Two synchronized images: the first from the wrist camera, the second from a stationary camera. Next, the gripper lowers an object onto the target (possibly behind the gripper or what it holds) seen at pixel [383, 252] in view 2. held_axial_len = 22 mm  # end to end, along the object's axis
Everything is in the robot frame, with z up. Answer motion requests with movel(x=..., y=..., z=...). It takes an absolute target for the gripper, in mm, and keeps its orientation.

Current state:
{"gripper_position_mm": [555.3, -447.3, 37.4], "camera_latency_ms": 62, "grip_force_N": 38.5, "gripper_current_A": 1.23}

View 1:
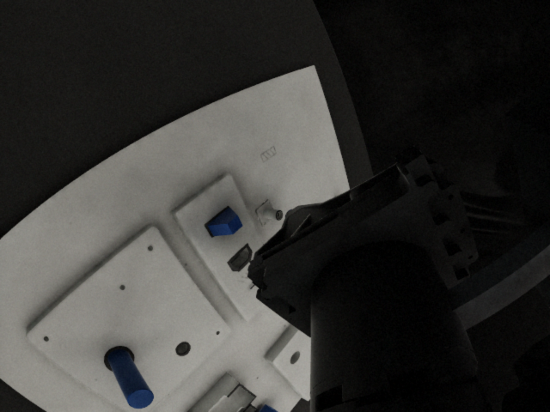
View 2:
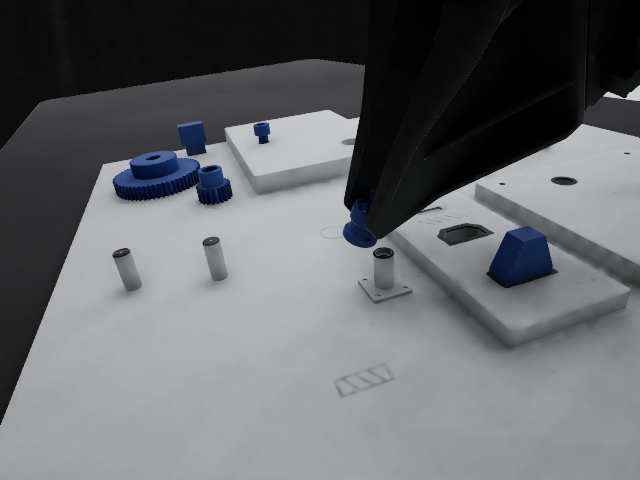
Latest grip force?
38.5 N
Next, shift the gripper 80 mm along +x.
movel(x=635.3, y=-447.3, z=37.4)
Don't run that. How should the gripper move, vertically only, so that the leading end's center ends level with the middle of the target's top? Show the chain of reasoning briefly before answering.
Now at [555.3, -447.3, 37.4]
Move by [0.0, 0.0, -5.4]
x: 555.3 + 0.0 = 555.3
y: -447.3 + 0.0 = -447.3
z: 37.4 - 5.4 = 32.0
So: movel(x=555.3, y=-447.3, z=32.0)
